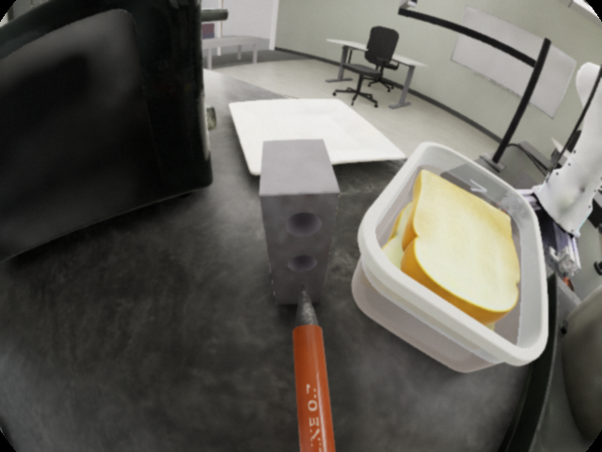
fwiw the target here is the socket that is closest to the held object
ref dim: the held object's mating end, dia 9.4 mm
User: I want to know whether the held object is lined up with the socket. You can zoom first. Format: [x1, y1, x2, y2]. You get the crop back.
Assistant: [250, 220, 370, 340]
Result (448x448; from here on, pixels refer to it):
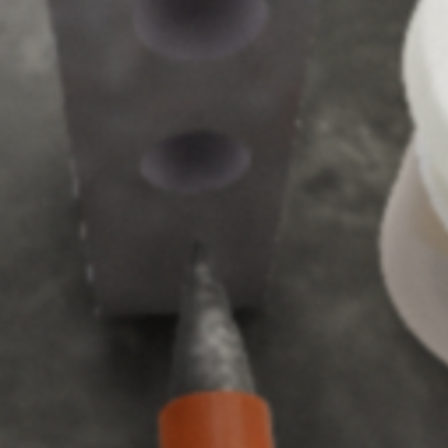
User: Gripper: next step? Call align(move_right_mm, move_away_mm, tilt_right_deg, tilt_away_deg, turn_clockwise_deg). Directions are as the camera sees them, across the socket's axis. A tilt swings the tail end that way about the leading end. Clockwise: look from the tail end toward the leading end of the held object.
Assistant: align(0.6, -0.1, 1, 4, 0)
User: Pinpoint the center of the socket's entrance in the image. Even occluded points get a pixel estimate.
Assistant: (195, 163)
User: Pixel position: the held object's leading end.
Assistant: (199, 242)
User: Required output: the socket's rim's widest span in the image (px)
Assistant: 111
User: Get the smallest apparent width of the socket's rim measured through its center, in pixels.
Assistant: 61
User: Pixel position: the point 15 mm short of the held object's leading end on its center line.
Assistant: (208, 352)
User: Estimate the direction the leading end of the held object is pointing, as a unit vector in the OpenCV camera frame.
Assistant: [-0.07, -0.70, 0.71]
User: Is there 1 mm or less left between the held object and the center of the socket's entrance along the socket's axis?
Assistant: No
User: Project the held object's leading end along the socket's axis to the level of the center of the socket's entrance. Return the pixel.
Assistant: (191, 164)
